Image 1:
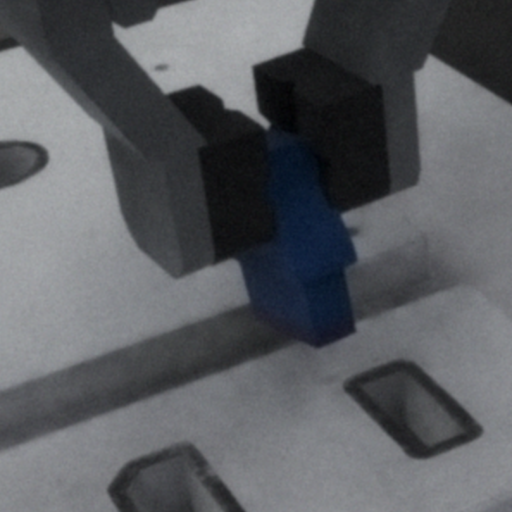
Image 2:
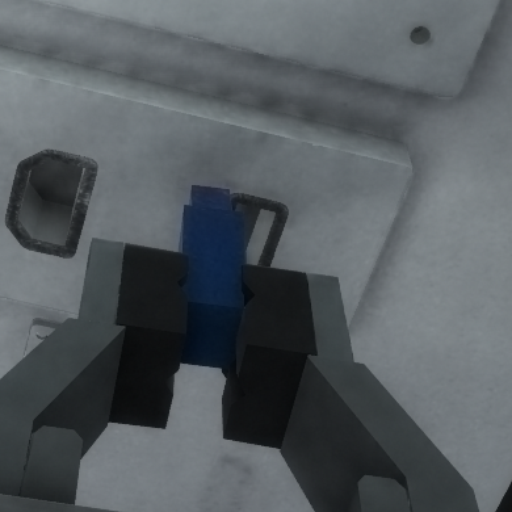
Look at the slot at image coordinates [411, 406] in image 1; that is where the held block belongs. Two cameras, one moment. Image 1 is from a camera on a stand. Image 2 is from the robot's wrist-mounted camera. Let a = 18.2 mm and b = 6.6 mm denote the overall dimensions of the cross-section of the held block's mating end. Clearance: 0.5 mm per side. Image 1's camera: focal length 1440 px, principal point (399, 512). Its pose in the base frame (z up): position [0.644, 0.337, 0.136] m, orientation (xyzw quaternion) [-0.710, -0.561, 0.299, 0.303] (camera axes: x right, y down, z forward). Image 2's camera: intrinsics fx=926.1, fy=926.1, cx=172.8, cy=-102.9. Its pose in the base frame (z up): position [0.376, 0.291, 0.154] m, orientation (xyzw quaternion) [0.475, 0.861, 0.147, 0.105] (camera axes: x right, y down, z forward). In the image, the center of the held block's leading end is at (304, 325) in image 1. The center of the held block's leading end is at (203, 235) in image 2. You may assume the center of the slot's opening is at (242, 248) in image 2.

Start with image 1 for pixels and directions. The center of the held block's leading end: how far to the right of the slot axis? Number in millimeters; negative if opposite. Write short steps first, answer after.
Leading end at (304, 325), slot at (411, 406)
Gap along the axis ≈ 12.0 mm
Pushed straight in, it lands at (314, 395)
Its miss has a component of 94.8 px to the left
Scale that way ≈ 6.86 px/mm
Offset = 94.8 / 6.86 = 13.8 mm
Answer: -13.8

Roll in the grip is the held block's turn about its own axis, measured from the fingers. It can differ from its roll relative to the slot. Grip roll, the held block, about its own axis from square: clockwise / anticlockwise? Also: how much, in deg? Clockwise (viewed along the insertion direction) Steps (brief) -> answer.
Across its leading end, its midline runs from (285, 334) to (323, 317)
Square in the fingers, that would run from (284, 334) to (323, 317)
So it's rolled about 2° anticlockwise
Answer: Anticlockwise, 2°

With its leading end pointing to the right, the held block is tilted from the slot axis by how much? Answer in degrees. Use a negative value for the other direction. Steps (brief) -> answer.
Leading end at (304, 325)
20 mm back along its center line: (272, 190)
If it were straight, that would be at (285, 198)
The difference has a component of 12.9 px to the left
At about 7.47 px/mm, that's 12.9 / 7.47 = 1.7 mm
Its rear end leans asin(1.7 / 20) = 5° that way, so its leading end points to the right
Answer: 5

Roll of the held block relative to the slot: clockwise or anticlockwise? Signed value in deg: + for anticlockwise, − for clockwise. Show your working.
Across its leading end, its midline runs from (285, 334) to (323, 317)
Matched to the slot, that would run from (283, 333) to (324, 318)
So it's rolled about 7° anticlockwise
Answer: 7

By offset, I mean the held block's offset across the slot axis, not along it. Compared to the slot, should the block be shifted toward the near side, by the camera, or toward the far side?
Toward the near side, 5.9 mm.

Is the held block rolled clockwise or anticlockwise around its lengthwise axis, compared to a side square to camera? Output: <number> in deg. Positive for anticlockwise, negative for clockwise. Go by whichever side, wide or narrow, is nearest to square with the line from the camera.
26

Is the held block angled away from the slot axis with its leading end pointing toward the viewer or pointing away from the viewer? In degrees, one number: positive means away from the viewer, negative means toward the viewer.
-10
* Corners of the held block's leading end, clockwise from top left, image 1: (253, 319), (291, 303), (357, 332), (318, 349)
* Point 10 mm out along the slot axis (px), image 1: (406, 348)
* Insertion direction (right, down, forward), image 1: [0.08, 0.77, 0.64]
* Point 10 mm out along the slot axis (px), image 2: (244, 289)
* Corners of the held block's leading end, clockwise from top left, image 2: (191, 184), (229, 188), (216, 285), (178, 281)
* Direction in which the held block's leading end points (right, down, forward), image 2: [0.01, -0.18, 0.98]
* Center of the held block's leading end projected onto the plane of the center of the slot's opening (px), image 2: (204, 189)

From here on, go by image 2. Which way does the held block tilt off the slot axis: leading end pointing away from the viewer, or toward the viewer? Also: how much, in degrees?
Away, 11°
